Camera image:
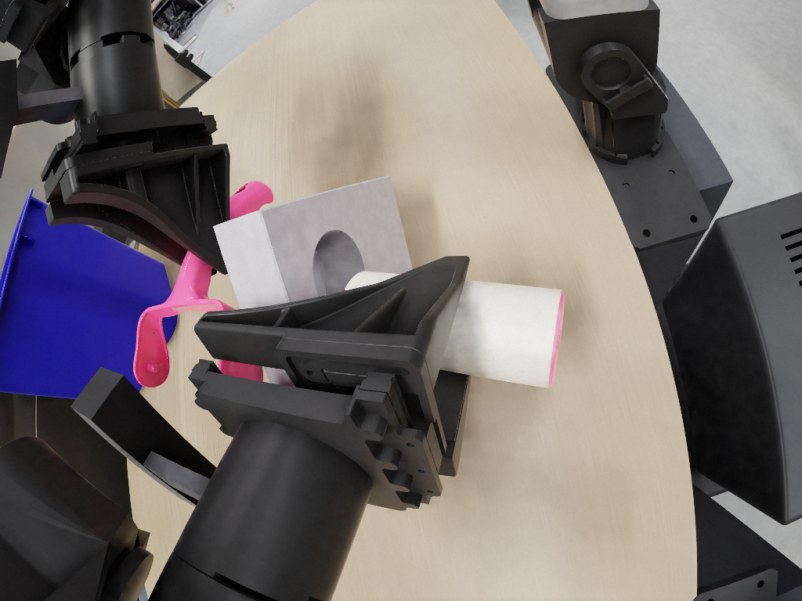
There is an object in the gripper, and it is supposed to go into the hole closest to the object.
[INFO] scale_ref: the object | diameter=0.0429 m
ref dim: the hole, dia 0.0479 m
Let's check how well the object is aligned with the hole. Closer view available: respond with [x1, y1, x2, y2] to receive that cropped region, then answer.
[120, 60, 570, 510]
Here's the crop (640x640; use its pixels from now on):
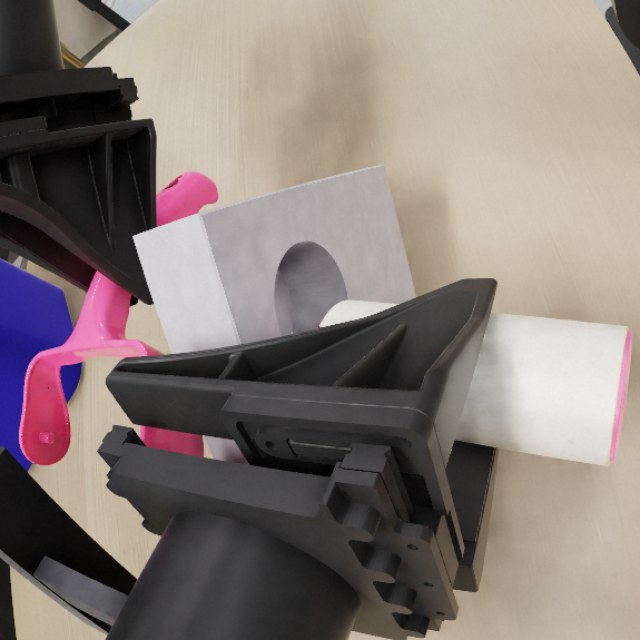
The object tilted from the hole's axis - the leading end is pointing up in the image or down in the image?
Up
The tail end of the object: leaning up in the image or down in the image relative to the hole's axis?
Down
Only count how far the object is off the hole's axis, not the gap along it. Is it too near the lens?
No
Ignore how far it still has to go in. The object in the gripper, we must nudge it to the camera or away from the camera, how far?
To the camera, 1 mm.
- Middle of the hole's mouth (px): (315, 303)
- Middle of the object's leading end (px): (341, 357)
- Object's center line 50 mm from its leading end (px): (470, 376)
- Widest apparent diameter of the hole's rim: 127 px
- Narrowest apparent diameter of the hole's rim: 73 px
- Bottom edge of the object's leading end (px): (339, 414)
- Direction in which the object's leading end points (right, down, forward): [-0.89, -0.11, 0.44]
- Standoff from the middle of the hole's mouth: 9 mm
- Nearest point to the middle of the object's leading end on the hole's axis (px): (334, 301)
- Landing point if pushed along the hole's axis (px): (322, 359)
